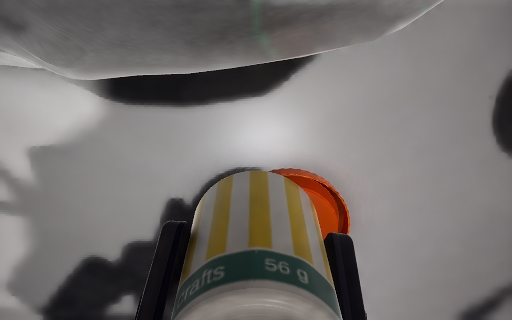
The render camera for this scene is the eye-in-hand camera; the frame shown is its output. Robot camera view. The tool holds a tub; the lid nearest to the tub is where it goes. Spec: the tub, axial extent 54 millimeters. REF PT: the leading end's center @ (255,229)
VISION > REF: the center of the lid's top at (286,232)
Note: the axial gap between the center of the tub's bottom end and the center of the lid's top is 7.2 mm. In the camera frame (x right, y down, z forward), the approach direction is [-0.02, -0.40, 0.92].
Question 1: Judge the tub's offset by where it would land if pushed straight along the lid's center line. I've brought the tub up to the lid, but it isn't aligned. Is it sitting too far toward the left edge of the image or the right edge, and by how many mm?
The left edge, 11.8 mm
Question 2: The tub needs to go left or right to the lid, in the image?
Right
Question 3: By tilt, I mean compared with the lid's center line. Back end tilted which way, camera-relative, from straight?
Toward the camera.
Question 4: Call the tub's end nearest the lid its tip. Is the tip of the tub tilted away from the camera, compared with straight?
Yes
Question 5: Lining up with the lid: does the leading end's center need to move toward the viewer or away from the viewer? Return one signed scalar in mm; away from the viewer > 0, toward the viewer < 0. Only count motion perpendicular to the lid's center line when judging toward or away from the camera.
8.4
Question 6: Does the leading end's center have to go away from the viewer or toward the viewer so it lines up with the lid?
Away
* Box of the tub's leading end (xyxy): [193, 170, 317, 281]
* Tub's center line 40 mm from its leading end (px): (256,315)
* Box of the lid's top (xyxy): [234, 186, 339, 272]
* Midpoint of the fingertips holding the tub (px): (257,234)
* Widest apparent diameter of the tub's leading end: 125 px
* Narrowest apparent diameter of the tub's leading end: 110 px
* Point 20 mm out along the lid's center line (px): (293,269)
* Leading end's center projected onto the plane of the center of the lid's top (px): (255,218)
